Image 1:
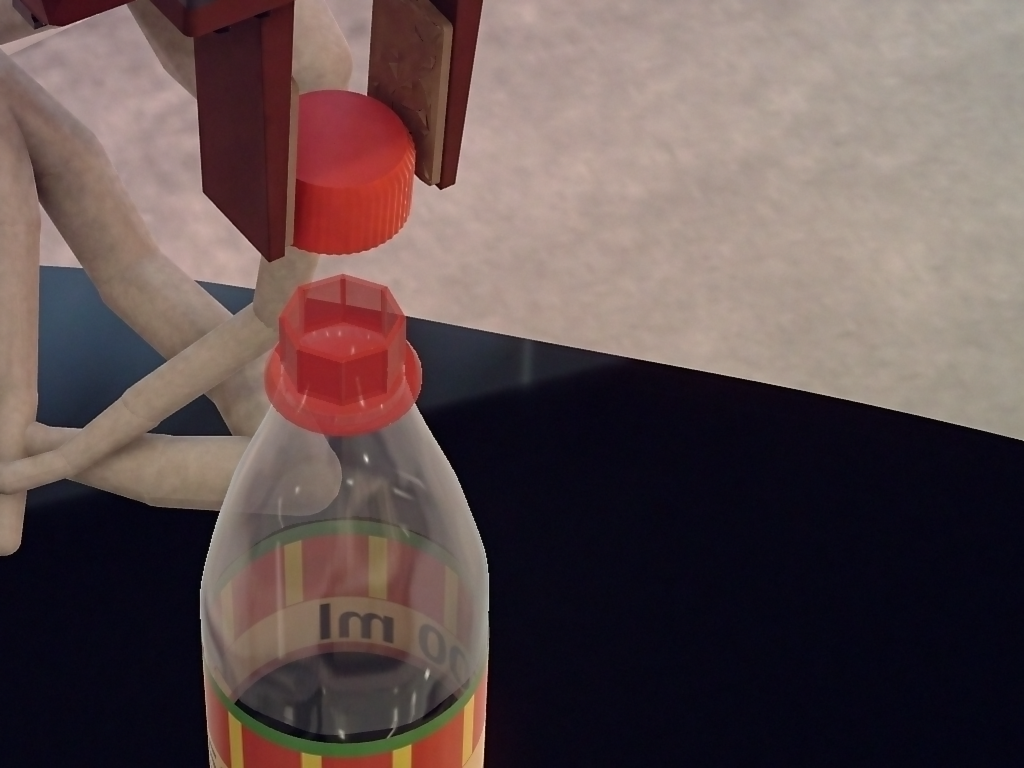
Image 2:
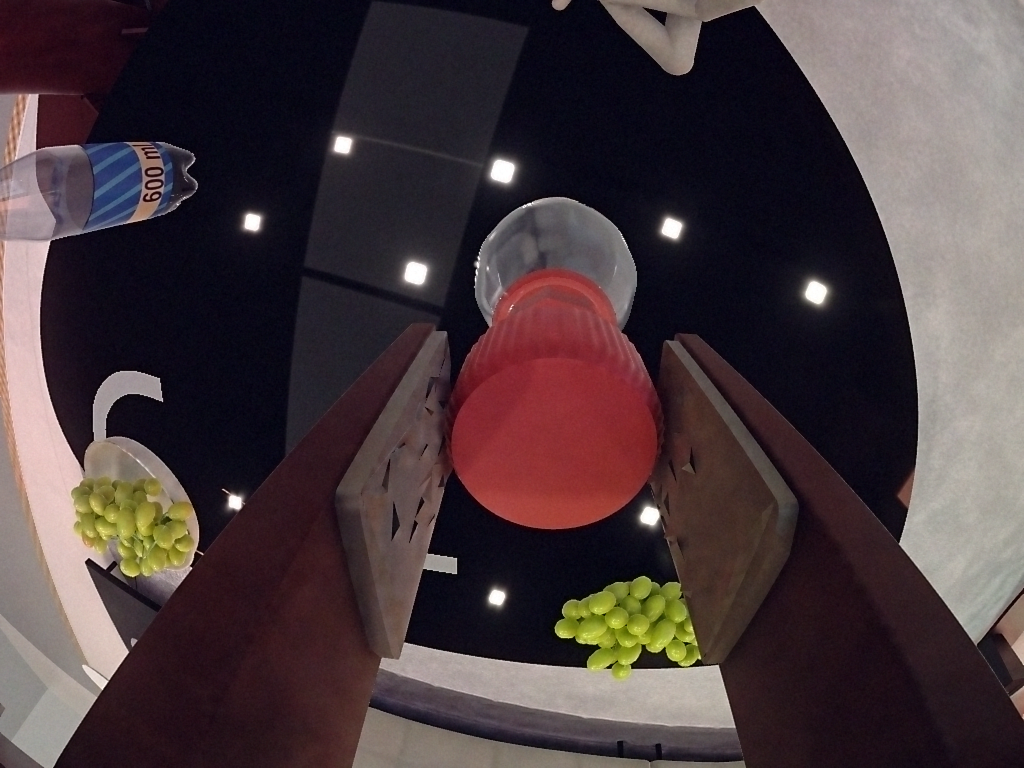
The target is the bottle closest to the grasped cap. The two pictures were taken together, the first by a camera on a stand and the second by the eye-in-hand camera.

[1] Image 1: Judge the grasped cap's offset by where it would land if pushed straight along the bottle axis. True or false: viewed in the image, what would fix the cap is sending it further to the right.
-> True

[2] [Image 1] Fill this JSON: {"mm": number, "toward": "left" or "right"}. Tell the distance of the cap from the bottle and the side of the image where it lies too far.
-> {"mm": 1.7, "toward": "left"}

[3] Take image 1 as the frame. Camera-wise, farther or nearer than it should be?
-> Farther

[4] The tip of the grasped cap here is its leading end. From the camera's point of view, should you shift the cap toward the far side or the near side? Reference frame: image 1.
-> The near side

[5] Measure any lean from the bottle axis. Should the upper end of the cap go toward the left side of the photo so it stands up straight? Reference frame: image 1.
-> Yes

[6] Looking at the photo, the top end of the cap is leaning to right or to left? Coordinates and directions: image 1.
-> right
